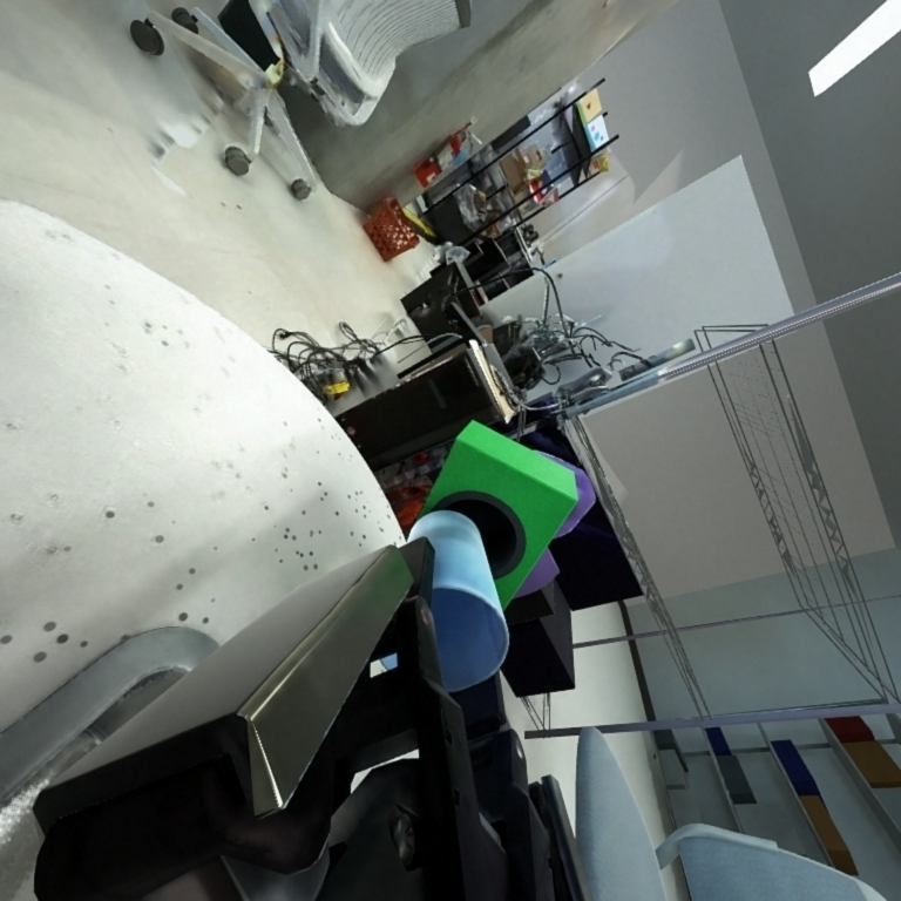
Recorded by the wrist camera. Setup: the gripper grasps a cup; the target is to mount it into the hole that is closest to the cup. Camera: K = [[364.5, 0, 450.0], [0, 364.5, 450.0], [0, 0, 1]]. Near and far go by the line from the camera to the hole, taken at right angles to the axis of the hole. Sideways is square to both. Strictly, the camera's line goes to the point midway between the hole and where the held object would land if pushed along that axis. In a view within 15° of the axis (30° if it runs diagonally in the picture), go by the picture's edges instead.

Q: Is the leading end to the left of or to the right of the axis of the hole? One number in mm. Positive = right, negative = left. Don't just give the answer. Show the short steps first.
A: Leading end at [445, 541], hole at [474, 537]
Gap along the axis ≈ 5.4 mm
Pushed straight in, it lands at [447, 536]
Its miss has a component of 24.5 px left
Scale that way ≈ 1.88 px/mm
Offset = 24.5 / 1.88 = 13.0 mm
Answer: -13.0
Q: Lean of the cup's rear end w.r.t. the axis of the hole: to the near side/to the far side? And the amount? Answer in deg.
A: near side, 6 degrees
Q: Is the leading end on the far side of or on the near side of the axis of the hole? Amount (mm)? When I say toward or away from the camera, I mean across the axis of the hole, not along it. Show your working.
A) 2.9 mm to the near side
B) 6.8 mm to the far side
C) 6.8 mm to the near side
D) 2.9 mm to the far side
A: Leading end at [445, 541], hole at [474, 537]
Gap along the axis ≈ 5.4 mm
Pushed straight in, it lands at [447, 536]
Its miss has a component of 10.7 px to the far side
Scale that way ≈ 1.58 px/mm
Offset = 10.7 / 1.58 = 6.8 mm
Answer: B
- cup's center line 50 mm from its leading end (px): [442, 610]
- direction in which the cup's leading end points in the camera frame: [0.01, -0.30, 0.95]
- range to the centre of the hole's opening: 19.9 cm
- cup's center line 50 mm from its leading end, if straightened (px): [411, 607]
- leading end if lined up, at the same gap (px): [472, 543]
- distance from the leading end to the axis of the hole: 14.7 mm
